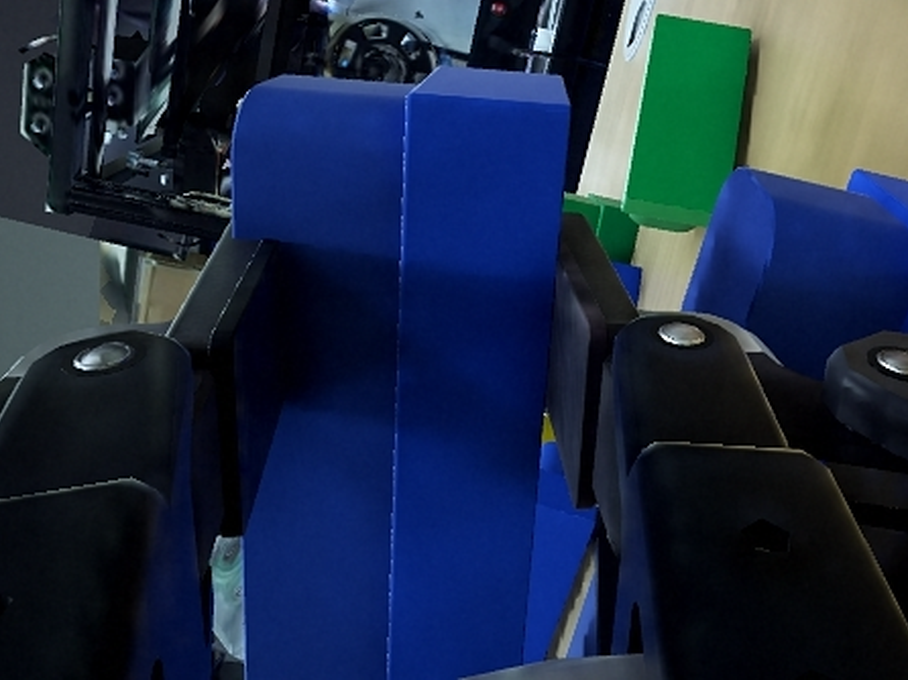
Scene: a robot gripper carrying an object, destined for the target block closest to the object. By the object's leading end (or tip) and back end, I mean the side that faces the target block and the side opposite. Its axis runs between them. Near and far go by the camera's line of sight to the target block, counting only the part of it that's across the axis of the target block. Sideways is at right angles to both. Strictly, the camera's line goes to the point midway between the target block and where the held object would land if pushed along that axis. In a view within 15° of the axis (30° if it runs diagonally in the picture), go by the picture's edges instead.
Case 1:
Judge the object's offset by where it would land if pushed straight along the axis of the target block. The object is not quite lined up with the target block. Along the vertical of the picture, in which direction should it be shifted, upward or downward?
Downward

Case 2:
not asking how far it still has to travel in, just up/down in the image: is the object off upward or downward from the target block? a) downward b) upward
b

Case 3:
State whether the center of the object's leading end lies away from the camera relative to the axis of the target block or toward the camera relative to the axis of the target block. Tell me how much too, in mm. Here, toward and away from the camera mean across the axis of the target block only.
toward, 6.5 mm

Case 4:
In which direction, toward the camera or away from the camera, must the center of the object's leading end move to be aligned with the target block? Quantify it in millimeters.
away, 6.5 mm

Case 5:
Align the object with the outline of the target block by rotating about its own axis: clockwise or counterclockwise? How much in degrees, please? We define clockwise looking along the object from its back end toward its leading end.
clockwise, 4°

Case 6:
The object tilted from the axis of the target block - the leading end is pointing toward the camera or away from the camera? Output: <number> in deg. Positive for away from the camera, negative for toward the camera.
-6

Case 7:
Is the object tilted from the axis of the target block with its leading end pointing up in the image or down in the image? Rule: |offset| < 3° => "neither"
up
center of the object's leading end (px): (531, 493)
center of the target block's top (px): (636, 522)
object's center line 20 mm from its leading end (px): (402, 486)
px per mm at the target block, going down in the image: 6.5
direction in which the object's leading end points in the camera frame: [1.00, 0.07, 0.06]
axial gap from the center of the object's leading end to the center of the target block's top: 19.2 mm
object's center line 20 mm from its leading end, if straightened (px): (404, 470)
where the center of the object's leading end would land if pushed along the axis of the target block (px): (648, 514)
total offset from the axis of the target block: 6.6 mm
